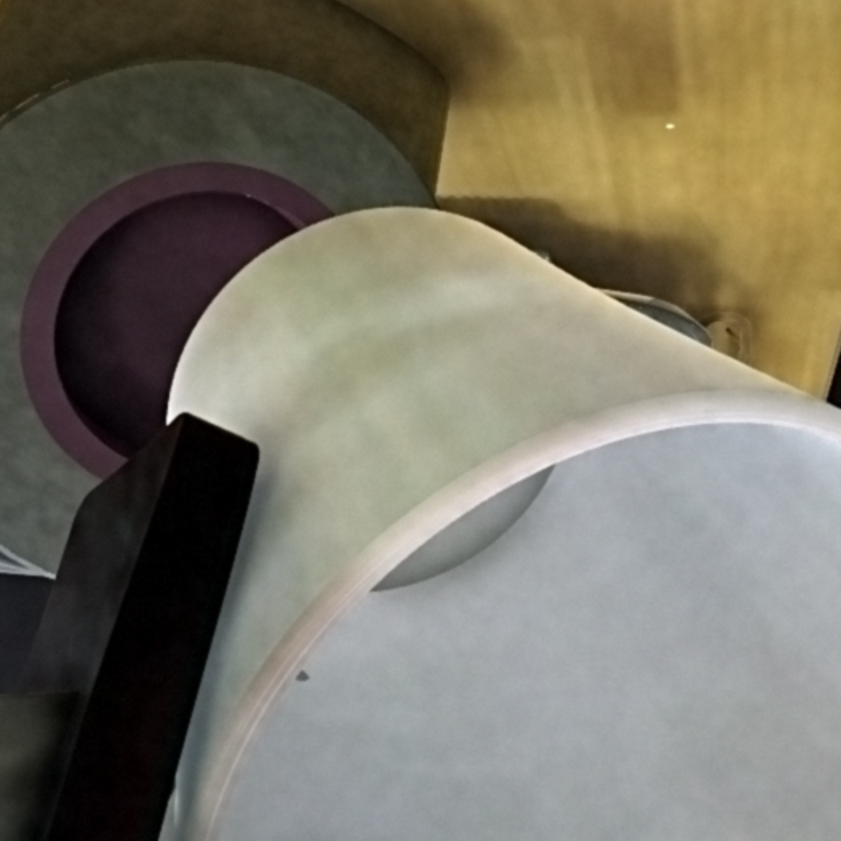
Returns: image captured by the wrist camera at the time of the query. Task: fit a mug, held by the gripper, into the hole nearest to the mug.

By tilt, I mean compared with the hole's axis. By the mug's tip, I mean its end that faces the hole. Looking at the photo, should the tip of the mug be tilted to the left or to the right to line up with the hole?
To the left.
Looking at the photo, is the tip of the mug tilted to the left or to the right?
To the right.
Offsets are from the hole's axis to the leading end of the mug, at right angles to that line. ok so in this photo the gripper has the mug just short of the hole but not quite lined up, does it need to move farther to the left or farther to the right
farther to the left
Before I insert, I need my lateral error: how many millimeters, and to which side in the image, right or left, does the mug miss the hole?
7.3 mm, right
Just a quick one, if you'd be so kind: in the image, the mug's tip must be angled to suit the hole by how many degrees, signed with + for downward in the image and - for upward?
+8°
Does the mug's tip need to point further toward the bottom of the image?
Yes
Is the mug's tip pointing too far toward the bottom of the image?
No
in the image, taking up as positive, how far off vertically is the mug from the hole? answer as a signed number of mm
+5.3 mm
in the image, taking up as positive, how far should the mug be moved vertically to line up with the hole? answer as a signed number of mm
-5.3 mm
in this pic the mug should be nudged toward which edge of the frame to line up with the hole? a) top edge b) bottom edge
b
